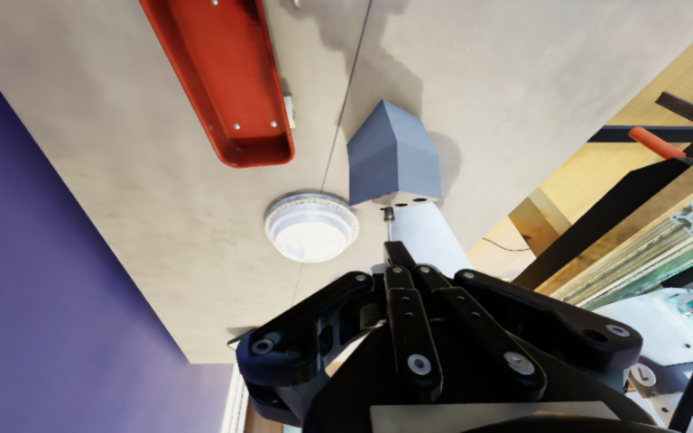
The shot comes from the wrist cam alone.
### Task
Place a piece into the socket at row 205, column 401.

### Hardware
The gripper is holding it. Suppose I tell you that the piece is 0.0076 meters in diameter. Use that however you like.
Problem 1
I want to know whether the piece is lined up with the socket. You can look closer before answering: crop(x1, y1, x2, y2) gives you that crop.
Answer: crop(340, 160, 440, 260)
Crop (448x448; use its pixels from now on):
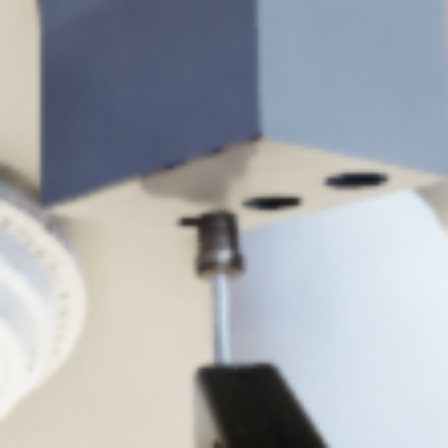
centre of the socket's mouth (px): [272, 203]
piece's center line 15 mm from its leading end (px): [222, 310]
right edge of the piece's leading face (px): [238, 217]
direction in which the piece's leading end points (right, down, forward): [0.00, -0.94, 0.34]
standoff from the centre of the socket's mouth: 3.1 mm
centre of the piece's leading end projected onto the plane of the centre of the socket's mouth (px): [216, 199]
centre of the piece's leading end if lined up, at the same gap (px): [272, 221]
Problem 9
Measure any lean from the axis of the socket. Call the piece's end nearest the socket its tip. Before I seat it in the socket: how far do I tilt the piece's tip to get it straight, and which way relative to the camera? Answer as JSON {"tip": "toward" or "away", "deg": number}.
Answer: {"tip": "toward", "deg": 9}
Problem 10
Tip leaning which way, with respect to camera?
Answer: Away from the camera.
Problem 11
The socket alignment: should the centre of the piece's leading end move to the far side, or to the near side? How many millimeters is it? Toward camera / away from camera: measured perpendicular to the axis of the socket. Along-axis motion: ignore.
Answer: Unclear from this view: probably between 5.0 mm to the near side and 8.0 mm to the far side. A closer look or another angle would help.
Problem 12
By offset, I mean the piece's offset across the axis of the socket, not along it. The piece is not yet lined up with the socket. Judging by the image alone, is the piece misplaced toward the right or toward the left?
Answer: Toward the left
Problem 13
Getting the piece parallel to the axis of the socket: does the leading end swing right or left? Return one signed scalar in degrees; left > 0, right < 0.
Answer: -2
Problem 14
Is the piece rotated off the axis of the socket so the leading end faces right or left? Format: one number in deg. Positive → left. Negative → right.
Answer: 2
